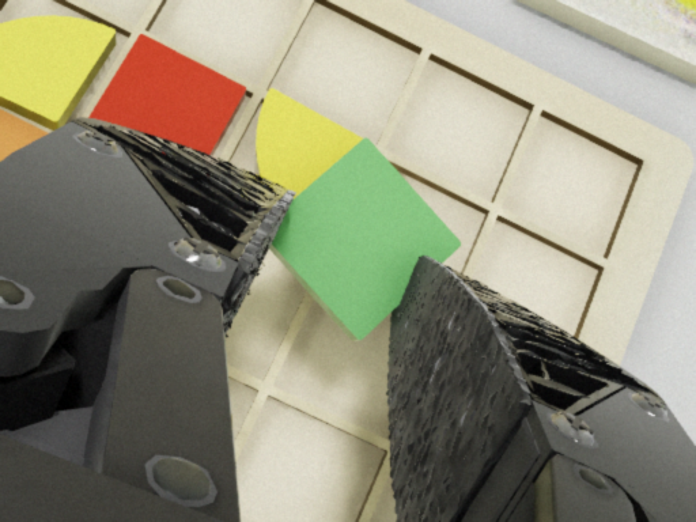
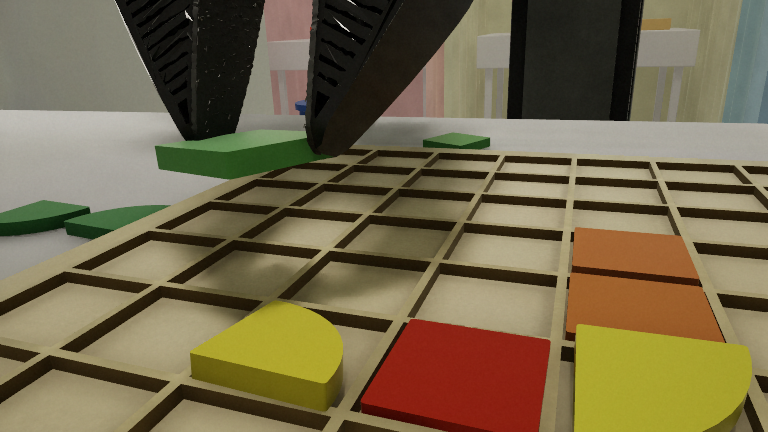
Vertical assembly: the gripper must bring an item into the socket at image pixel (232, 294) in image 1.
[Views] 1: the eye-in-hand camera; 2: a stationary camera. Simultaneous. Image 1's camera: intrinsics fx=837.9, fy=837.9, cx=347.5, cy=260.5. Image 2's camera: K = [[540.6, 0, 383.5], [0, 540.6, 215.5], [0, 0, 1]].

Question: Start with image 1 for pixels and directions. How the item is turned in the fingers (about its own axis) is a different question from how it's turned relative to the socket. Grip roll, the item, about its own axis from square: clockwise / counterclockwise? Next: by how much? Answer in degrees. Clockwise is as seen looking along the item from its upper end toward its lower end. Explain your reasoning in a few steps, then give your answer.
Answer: Across its lower end, its midline runs from [309, 188] to [405, 294]
Square in the fingers, that would run from [292, 210] to [421, 272]
So it's rolled about 23° clockwise
Answer: 23° clockwise
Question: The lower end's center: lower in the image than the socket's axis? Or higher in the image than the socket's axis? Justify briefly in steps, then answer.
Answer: Lower end at [357, 241], socket at [232, 294]
Gap along the axis ≈ 30.6 mm
Pushed straight in, it lands at [331, 275]
Its miss has a component of 21.9 px up in the image
Scale that way ≈ 4.54 px/mm
Offset = 21.9 / 4.54 = 4.8 mm
Answer: Higher
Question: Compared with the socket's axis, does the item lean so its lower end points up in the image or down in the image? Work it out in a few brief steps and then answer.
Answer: Lower end at [357, 241]
10 mm back along its center line: [369, 231]
If it were straight, that would be at [368, 227]
The difference has a component of 4.1 px down in the image
At about 5.6 px/mm, that's 4.1 / 5.6 = 0.7 mm
Its upper end leans asin(0.7 / 10) = 4° that way, so its lower end points up in the image
Answer: Up
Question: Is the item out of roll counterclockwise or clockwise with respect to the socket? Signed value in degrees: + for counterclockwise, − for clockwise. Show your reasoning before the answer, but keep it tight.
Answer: Across its lower end, its midline runs from [309, 188] to [405, 294]
Matched to the socket, that would run from [293, 208] to [420, 273]
So it's rolled about 22° clockwise
Answer: -22
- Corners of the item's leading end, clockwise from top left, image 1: [256, 234], [360, 143], [454, 248], [354, 343]
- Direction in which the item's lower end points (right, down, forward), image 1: [-0.20, 0.15, 0.97]
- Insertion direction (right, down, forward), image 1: [-0.18, 0.22, 0.96]
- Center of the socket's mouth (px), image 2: [358, 278]
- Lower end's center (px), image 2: [249, 162]
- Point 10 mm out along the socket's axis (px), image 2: [356, 239]
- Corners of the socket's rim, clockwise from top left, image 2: [276, 298], [329, 250], [432, 261], [397, 316]
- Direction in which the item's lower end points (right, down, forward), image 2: [0.06, 0.96, 0.26]
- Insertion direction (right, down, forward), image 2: [0.03, 0.94, 0.33]
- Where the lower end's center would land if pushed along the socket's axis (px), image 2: [264, 294]
